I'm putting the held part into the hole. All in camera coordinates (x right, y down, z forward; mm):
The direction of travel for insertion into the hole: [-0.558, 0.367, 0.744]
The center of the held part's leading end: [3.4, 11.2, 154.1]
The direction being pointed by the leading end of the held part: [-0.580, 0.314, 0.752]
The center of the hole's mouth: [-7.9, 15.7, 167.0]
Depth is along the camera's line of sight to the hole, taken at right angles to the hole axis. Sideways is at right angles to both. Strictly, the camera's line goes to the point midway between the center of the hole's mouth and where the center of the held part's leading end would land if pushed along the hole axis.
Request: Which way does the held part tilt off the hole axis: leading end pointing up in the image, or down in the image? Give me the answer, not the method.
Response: Up
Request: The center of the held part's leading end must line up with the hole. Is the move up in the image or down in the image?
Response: Up
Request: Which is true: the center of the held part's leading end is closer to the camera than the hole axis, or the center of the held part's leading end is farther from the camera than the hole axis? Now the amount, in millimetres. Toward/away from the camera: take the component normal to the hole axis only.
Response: 0.4 mm farther
